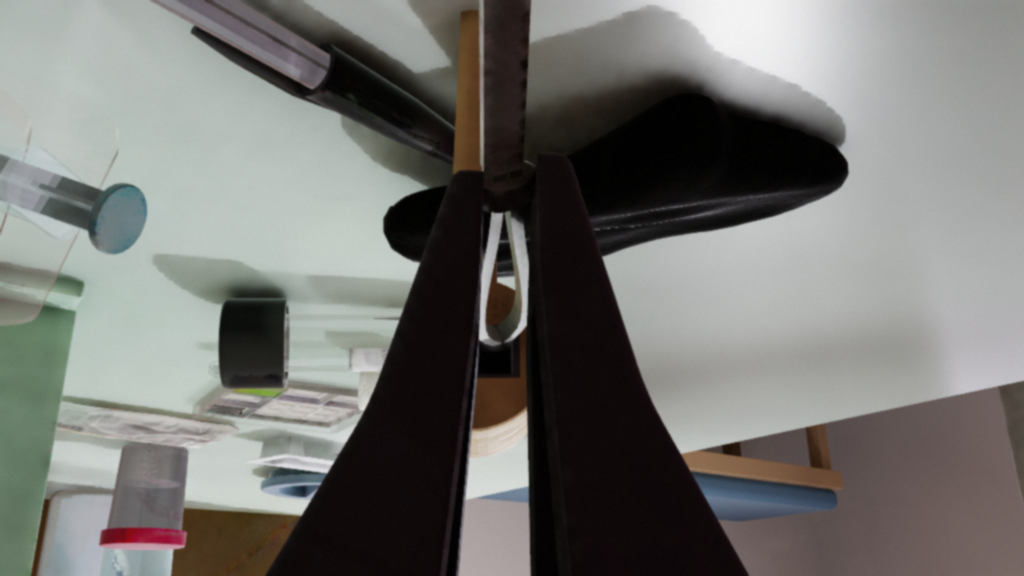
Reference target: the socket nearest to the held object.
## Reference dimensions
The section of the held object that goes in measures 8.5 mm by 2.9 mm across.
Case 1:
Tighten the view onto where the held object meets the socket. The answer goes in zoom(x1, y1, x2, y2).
zoom(350, 190, 590, 430)
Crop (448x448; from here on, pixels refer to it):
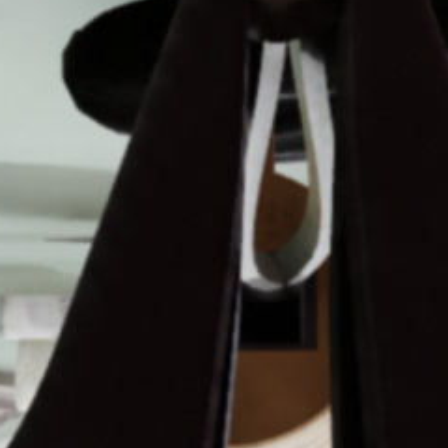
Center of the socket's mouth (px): (227, 301)
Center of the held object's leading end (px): (279, 270)
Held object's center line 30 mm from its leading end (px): (284, 75)
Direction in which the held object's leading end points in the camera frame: [-0.02, 0.48, 0.88]
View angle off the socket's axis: 17°
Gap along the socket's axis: 7.5 mm
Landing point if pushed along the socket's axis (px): (278, 298)

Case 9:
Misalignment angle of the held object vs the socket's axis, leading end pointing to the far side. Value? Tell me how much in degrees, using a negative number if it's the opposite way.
-7

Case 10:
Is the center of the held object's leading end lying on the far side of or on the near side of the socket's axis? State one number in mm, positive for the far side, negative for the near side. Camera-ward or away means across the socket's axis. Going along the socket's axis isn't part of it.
0.1

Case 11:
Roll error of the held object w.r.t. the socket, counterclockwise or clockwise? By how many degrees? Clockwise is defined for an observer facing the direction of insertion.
Counterclockwise, 18°

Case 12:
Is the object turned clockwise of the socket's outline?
No.
